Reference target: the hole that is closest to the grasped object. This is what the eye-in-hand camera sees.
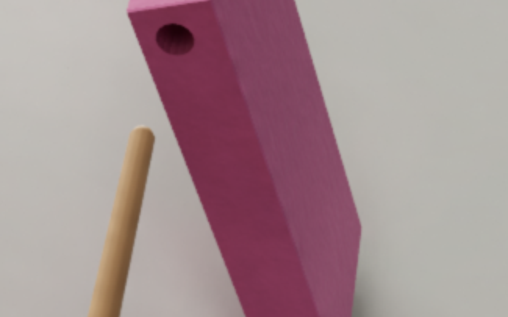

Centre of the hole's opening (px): (174, 39)
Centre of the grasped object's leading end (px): (144, 128)
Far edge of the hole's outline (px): (171, 54)
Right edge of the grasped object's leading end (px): (156, 131)
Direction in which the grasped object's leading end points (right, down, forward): [0.16, -0.87, 0.47]
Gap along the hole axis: 16.8 mm
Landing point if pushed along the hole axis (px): (162, 56)
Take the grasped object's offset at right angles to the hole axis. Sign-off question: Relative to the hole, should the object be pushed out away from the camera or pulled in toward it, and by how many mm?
In toward the camera, 3.8 mm
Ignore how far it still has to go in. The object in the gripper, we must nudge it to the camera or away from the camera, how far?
To the camera, 3.8 mm.
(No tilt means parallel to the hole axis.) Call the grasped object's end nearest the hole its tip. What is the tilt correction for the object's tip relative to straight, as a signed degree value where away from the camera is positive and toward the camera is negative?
+12°
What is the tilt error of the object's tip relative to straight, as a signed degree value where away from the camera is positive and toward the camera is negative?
-12°
